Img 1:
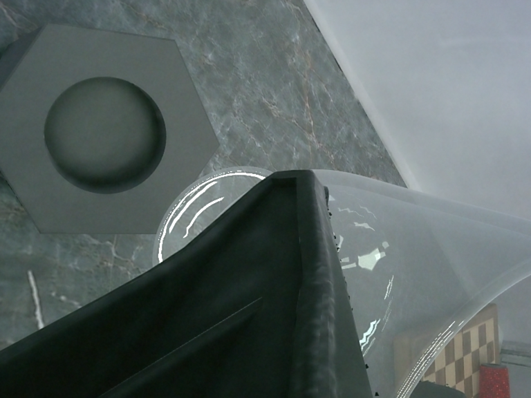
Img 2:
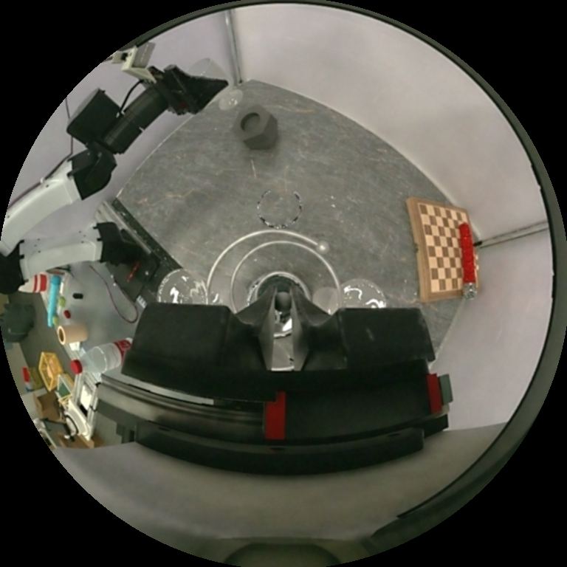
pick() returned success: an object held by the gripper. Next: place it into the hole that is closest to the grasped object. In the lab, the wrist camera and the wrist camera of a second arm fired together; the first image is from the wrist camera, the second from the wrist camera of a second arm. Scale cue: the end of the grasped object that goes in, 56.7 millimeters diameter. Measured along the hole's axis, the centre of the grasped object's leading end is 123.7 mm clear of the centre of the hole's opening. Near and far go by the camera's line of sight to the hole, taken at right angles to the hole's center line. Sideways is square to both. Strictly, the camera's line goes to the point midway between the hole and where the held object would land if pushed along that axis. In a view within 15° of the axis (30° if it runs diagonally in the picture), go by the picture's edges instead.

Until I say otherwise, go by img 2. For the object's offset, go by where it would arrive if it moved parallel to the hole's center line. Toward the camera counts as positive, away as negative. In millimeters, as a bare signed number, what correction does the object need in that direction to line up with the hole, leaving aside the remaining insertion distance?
-28.8
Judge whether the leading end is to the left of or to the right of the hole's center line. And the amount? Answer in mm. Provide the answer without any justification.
Right, 15.4 mm
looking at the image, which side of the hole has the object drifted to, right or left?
right
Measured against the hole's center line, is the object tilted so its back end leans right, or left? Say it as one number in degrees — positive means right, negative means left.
5
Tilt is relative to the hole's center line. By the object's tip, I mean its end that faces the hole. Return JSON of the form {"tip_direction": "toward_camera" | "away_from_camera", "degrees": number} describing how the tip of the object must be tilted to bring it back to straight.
{"tip_direction": "away_from_camera", "degrees": 2}
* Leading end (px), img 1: [236, 250]
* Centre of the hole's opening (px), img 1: [107, 137]
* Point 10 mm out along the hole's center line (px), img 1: [109, 140]
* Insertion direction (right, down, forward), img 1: [-0.37, -0.26, 0.89]
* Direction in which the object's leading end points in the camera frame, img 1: [-0.43, -0.19, 0.88]
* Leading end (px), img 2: [231, 100]
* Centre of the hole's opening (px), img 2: [249, 121]
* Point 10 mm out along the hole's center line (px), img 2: [247, 120]
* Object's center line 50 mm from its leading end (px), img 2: [216, 87]
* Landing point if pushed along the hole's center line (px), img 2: [260, 122]
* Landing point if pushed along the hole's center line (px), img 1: [161, 170]
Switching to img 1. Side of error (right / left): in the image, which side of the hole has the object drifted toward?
Right
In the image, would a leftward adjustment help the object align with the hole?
Yes
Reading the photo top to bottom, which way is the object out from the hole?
Toward the bottom
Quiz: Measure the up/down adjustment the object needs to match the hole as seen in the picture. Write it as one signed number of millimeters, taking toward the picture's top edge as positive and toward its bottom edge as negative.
+19.5 mm
